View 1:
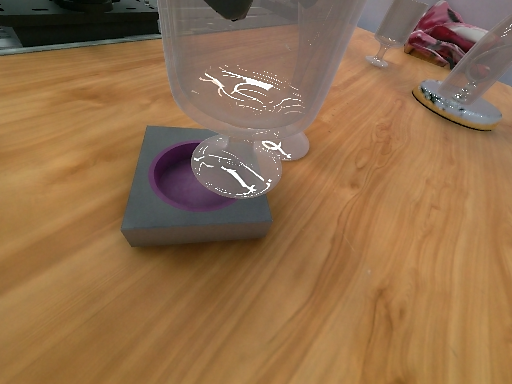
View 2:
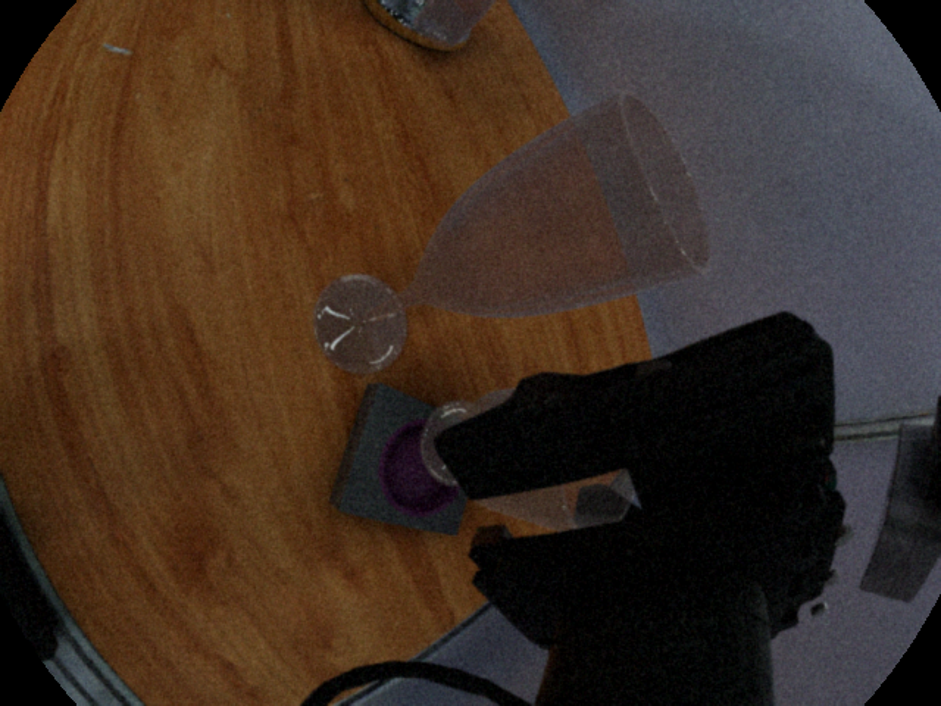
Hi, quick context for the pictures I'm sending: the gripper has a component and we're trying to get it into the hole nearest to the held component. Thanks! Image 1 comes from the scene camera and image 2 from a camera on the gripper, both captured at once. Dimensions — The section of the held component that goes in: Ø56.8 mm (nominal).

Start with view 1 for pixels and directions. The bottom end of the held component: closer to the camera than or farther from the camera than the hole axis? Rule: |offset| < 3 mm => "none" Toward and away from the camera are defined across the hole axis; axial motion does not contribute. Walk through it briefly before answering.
View 1: leading end at [237, 164], hole at [202, 170]
View 2: leading end at [457, 443], hole at [425, 468]
Let g be the gap along the axis, d the offset away from view 1's camera, and s the offset to the right in view 1
s ≈ 23.0 mm
In view 1 it looks 4.1 mm out along the axis: 0.69 g + 0.72 d - 0.08 s = 4.1
In view 2 it looks 15.9 mm out along the axis: 0.53 g - 0.84 d + 0.12 s = 15.9
Solving: g = 15.0 mm, d = -6.2 mm
Answer: Closer
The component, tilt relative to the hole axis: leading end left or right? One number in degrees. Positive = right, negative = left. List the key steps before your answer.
Leading end at [237, 164]
50 mm back along its center line: [249, 84]
If it were straight, that would be at [251, 85]
The difference has a component of 2.0 px left
At about 2.2 px/mm, that's 2.0 / 2.2 = 0.9 mm
Its tail end leans asin(0.9 / 50) = 1° that way, so its leading end points right
Answer: +1
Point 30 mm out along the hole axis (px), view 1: [201, 135]
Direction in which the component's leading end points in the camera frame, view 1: [-0.17, 0.63, 0.76]
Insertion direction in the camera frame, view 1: [-0.19, 0.62, 0.76]
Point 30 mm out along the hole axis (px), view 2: [450, 475]
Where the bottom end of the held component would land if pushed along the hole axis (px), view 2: [444, 441]
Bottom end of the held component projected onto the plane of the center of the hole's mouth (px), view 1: [235, 180]
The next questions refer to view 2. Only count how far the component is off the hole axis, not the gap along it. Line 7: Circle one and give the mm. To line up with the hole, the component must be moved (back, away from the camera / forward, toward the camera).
Forward, toward the camera, 11.1 mm
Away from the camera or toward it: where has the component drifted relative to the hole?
Away from it
